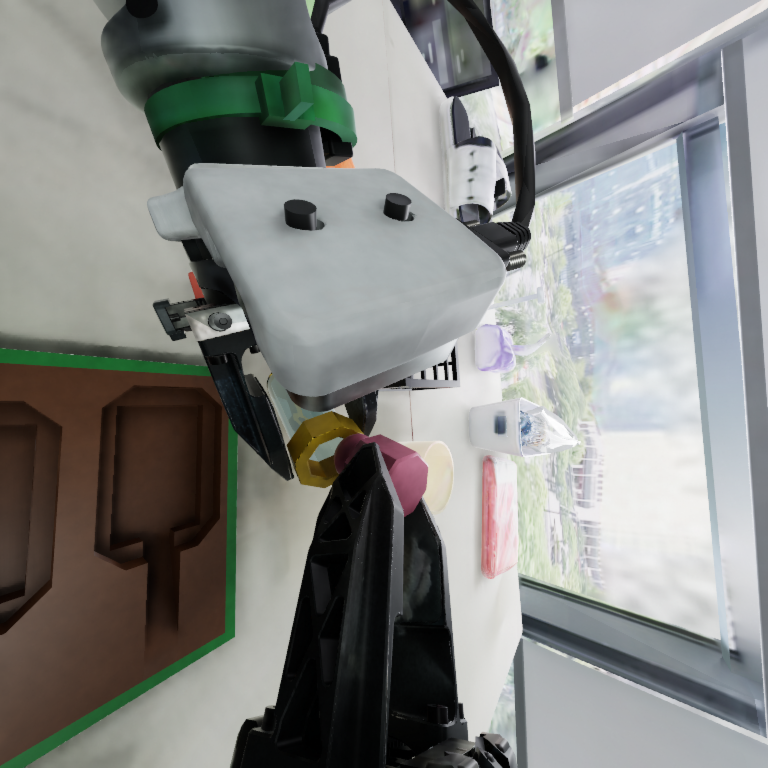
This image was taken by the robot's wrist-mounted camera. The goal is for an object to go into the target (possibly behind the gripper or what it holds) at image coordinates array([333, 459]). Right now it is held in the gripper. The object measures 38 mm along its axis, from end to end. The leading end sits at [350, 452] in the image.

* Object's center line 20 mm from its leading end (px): [376, 469]
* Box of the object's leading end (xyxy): [332, 433, 366, 472]
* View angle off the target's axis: 48°
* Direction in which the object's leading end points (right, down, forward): [-0.66, -0.19, 0.72]
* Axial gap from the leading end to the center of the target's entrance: 3.1 mm
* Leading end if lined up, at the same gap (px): [335, 463]
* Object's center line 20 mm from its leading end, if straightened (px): [369, 481]

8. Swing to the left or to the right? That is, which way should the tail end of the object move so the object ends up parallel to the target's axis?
Left

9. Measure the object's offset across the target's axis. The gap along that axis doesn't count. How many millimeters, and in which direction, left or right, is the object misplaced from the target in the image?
8.3 mm, right

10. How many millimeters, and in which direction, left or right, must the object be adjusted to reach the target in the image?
8.3 mm, left

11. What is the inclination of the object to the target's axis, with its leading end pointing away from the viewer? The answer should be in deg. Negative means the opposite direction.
+8

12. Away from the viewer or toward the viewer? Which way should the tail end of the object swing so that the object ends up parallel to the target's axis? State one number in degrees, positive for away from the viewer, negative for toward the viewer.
+8

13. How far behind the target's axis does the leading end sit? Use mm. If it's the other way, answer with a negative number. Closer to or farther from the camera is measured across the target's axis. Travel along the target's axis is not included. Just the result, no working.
-0.4
